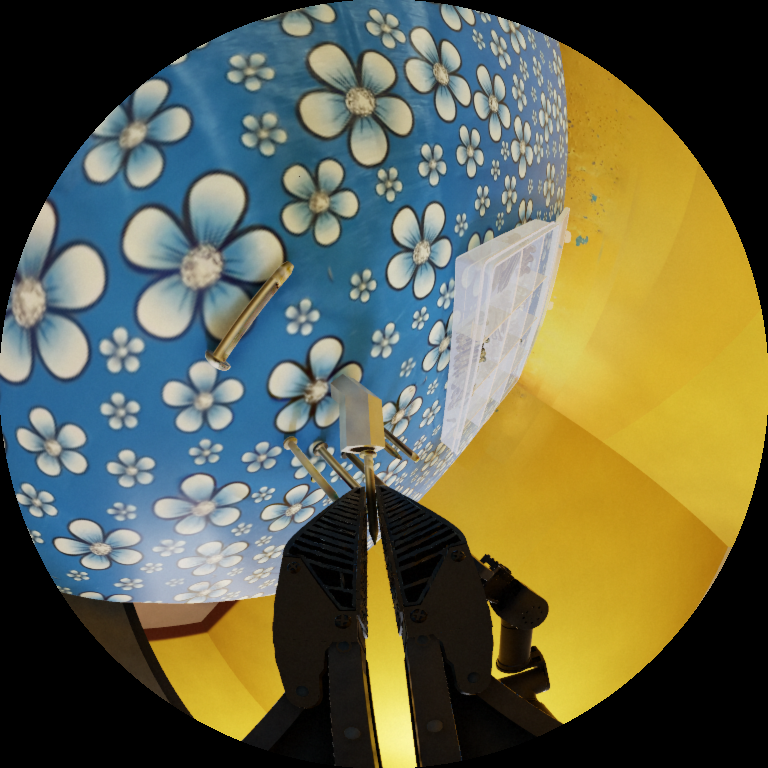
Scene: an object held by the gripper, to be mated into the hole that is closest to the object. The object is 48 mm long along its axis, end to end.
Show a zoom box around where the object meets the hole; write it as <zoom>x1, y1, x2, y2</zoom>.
<zoom>320, 430, 420, 530</zoom>
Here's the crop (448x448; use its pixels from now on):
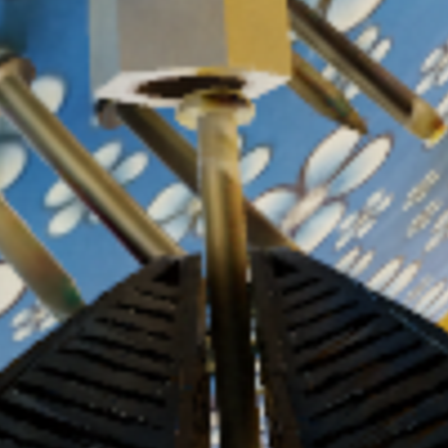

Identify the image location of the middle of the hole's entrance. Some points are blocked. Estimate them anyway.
[190, 87]

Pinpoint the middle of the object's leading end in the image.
[214, 94]

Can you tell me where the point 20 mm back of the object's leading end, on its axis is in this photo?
[225, 261]

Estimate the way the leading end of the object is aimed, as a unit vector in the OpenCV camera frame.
[-0.09, -0.81, 0.58]

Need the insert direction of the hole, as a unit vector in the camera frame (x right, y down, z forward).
[-0.08, -0.90, 0.43]

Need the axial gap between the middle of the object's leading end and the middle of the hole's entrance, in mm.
1.3

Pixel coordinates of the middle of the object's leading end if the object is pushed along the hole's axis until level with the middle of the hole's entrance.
[213, 83]

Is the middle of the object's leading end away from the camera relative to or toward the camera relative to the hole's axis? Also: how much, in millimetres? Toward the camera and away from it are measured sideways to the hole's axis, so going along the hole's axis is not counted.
Hard to tell from this view: probably between 3.0 mm toward and 8.0 mm away. A closer look or another angle would help.

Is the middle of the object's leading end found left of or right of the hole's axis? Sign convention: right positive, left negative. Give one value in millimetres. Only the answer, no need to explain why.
2.7

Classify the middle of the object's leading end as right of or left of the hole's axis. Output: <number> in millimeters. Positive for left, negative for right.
-2.7

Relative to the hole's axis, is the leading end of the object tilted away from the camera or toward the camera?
Away

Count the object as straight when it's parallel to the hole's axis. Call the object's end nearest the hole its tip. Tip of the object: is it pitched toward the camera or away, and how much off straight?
Away, 9.6°
